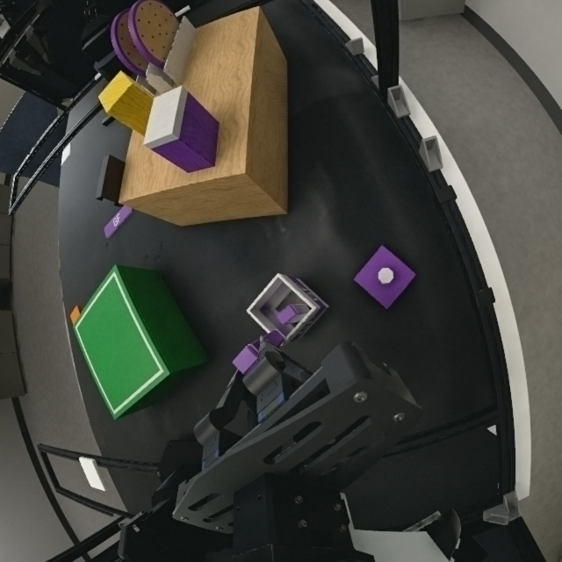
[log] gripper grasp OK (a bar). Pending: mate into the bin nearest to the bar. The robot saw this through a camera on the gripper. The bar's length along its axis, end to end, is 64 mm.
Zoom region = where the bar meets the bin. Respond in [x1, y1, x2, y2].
[160, 250, 380, 470]
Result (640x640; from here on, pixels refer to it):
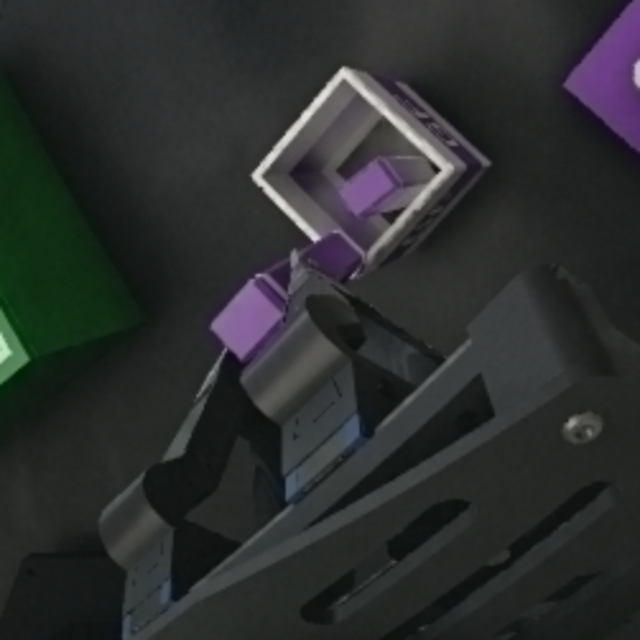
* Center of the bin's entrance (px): (347, 173)
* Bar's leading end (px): (336, 262)
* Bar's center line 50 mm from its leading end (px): (270, 306)
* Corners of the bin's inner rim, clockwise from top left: (343, 77), (442, 169), (351, 269), (260, 176)
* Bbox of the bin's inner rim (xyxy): [260, 77, 442, 269]
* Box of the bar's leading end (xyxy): [301, 225, 372, 298]
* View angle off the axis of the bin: 19°
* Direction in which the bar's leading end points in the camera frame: [0.31, -0.03, 0.95]
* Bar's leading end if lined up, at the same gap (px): (332, 174)
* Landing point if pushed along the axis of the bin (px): (350, 256)
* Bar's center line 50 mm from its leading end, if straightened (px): (270, 287)

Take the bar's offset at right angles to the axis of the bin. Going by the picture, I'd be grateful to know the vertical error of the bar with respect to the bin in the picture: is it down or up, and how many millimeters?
Down, 26.4 mm
